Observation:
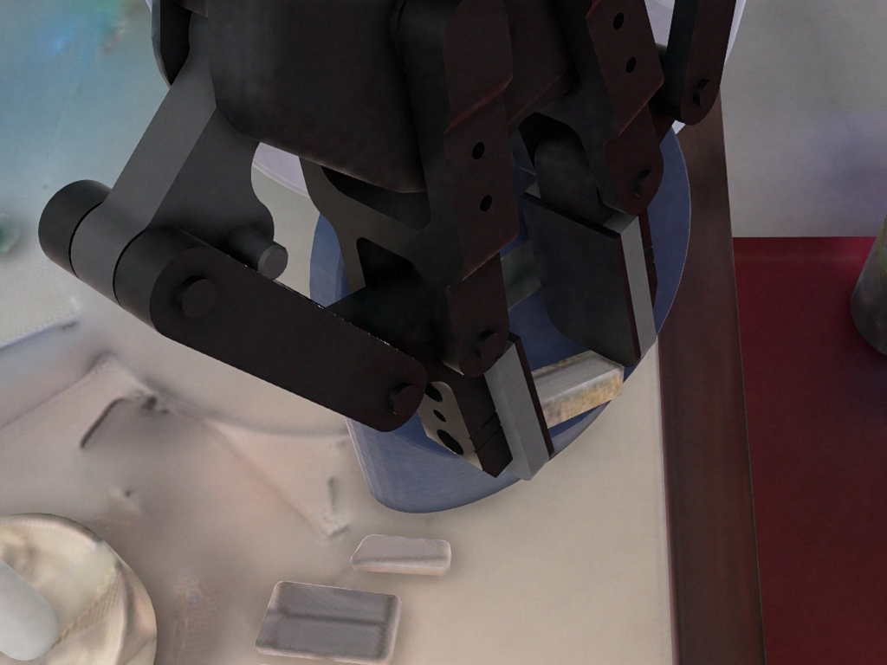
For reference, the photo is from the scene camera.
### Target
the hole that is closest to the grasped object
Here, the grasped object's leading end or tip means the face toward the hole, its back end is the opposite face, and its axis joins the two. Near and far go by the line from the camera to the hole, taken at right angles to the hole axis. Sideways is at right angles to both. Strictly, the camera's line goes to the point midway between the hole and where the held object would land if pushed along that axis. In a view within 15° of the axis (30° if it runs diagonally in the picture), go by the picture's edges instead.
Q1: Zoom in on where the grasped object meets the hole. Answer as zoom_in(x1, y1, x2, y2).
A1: zoom_in(280, 160, 690, 570)
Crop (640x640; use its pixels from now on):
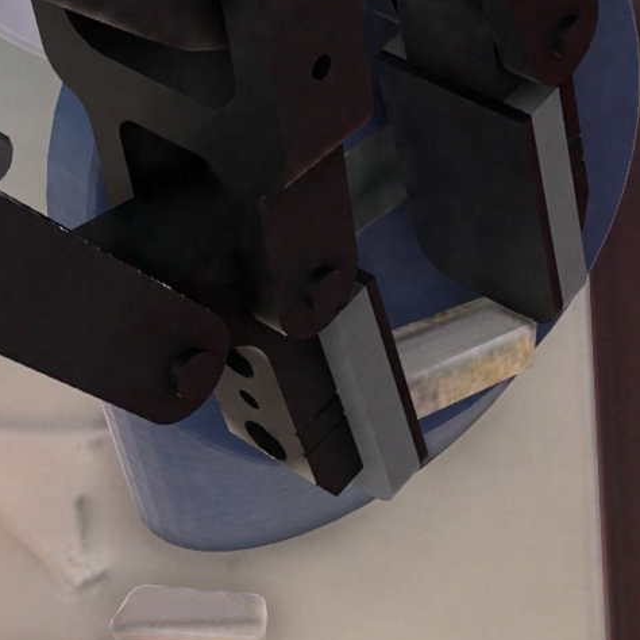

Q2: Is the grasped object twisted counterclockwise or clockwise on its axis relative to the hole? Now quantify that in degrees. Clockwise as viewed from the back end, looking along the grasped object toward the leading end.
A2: clockwise, 26°

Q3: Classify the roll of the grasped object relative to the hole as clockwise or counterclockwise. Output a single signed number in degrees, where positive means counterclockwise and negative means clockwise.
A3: -26

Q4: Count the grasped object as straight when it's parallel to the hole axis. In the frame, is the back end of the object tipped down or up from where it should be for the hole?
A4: up

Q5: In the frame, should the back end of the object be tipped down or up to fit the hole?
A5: down

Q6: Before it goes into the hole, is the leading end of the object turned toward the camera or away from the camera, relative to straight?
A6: toward

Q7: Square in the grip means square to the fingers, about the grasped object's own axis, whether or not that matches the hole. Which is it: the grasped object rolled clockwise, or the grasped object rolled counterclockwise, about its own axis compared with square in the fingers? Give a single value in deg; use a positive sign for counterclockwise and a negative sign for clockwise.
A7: -27
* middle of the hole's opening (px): (387, 168)
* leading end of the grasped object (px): (409, 340)
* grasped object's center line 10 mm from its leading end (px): (467, 368)
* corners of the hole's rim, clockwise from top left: (281, 204), (463, 69), (487, 133), (310, 266)
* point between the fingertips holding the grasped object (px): (419, 328)
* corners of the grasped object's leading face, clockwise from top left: (339, 347), (476, 291), (474, 333), (338, 392)
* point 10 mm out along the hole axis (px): (431, 192)
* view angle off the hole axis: 40°
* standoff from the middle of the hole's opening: 17.3 mm
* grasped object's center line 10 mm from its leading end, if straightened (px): (456, 372)
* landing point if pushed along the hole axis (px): (334, 290)
